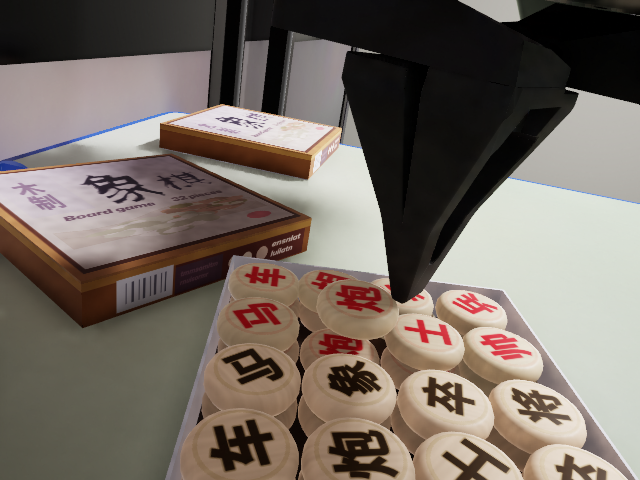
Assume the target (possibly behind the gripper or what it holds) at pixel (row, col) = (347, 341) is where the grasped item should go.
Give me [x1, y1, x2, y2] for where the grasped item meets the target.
[270, 240, 440, 410]
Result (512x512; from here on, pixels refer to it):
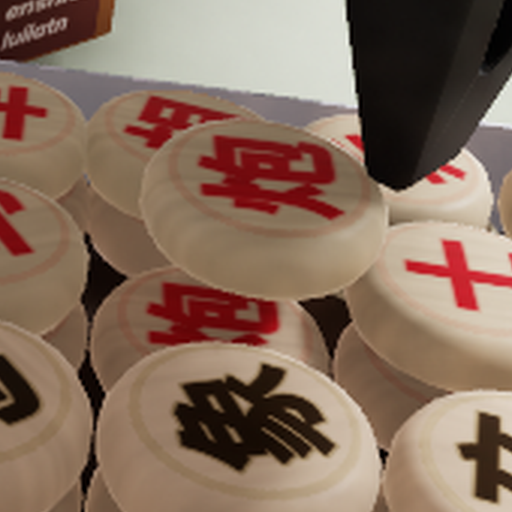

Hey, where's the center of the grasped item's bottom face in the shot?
(257, 235)

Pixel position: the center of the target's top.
(215, 322)

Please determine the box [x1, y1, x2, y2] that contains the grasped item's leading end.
[143, 170, 372, 309]

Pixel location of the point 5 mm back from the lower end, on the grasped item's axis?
(265, 198)

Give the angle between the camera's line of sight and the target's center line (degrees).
55.8°

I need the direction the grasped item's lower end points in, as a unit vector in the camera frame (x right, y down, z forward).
[-0.12, 0.88, 0.46]

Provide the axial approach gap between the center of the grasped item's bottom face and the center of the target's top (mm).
10.2 mm

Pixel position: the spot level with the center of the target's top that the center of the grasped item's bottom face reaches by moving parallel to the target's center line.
(241, 312)

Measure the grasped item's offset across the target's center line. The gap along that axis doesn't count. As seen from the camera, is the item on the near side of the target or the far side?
far

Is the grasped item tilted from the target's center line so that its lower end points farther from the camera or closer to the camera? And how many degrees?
Farther, 4.2°

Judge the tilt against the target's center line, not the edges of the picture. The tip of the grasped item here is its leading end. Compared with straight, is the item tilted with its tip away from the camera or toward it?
It's tilted with its tip away from the camera.

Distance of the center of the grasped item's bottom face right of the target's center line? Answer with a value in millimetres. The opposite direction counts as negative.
+2.6

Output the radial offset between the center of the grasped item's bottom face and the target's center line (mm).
4.0 mm
